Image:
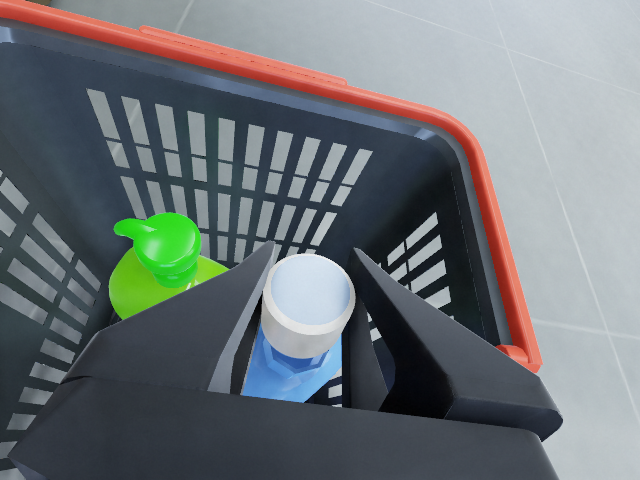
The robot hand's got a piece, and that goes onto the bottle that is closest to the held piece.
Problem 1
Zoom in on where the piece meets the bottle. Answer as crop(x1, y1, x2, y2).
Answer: crop(220, 230, 410, 420)
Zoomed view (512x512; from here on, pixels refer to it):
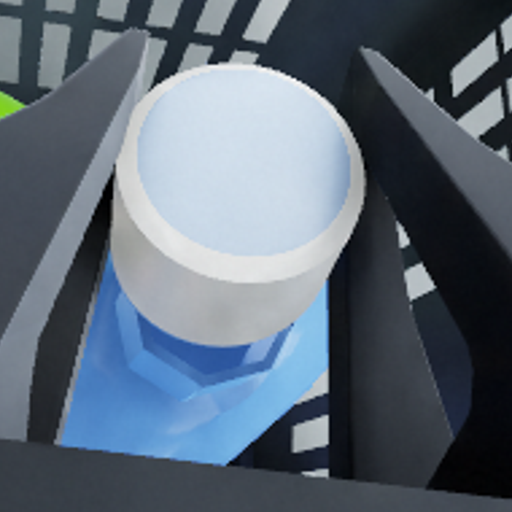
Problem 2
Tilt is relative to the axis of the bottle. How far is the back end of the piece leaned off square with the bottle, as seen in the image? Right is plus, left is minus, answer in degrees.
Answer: -4.3°
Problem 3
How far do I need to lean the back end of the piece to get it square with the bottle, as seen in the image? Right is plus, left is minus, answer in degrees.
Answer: 4.3°
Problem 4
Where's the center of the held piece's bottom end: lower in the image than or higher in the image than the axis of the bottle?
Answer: Higher
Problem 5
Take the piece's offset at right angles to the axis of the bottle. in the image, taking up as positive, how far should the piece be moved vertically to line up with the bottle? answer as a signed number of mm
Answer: -6.0 mm
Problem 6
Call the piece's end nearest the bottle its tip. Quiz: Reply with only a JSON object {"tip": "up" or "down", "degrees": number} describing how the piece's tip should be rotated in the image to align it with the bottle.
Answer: {"tip": "up", "degrees": 11.7}
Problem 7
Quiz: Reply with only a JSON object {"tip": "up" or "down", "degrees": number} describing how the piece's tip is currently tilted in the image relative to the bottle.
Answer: {"tip": "down", "degrees": 11.7}
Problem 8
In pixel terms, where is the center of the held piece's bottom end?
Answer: [220, 239]
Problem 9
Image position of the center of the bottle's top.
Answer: [217, 293]
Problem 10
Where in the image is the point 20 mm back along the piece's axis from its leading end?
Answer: [243, 162]
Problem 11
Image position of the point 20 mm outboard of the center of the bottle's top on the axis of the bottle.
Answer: [251, 258]
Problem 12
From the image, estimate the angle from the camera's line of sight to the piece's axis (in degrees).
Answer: 27.4°
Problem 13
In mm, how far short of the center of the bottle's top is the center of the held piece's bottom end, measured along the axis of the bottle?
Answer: 5.2 mm
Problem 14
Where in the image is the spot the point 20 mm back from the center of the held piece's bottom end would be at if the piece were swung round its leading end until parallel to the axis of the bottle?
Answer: [256, 195]
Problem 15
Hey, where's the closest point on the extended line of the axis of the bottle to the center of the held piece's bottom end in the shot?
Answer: [225, 285]
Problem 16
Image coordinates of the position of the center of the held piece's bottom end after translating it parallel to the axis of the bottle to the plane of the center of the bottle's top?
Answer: [212, 249]
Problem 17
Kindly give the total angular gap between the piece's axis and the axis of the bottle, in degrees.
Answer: 12.5°
